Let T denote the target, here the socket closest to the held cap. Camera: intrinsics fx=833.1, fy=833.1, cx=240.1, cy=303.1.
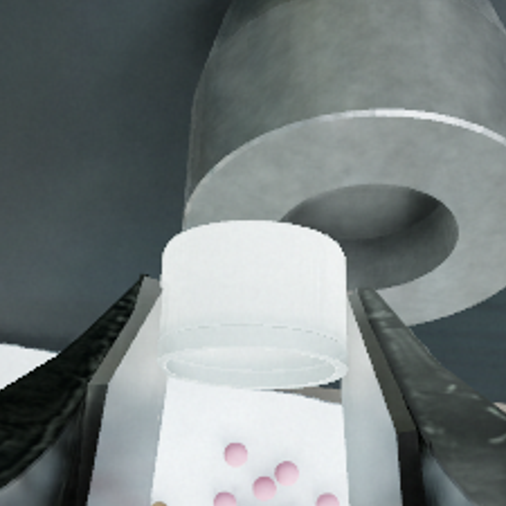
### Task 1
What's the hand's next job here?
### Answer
Tilt the held cap's back end 14° to the near side, pivoting on its leading end. Shift the held cap 19 mm right and 4 mm to the far side. Then slide it straight in.
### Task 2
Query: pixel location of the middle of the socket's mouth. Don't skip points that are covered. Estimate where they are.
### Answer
x=363, y=242
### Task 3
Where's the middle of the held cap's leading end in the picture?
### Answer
x=253, y=252
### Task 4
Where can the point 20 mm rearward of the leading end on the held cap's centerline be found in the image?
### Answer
x=249, y=364
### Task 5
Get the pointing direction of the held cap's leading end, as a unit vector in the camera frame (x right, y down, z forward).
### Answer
[0.04, -0.95, 0.30]
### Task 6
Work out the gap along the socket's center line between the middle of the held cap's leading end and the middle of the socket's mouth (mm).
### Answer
4 mm
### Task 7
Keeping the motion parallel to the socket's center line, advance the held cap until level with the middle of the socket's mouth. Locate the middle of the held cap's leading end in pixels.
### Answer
x=254, y=232
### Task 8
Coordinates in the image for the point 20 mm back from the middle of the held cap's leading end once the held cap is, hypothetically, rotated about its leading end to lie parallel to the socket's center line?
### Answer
x=251, y=353
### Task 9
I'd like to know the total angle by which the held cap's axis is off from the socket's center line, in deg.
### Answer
14°
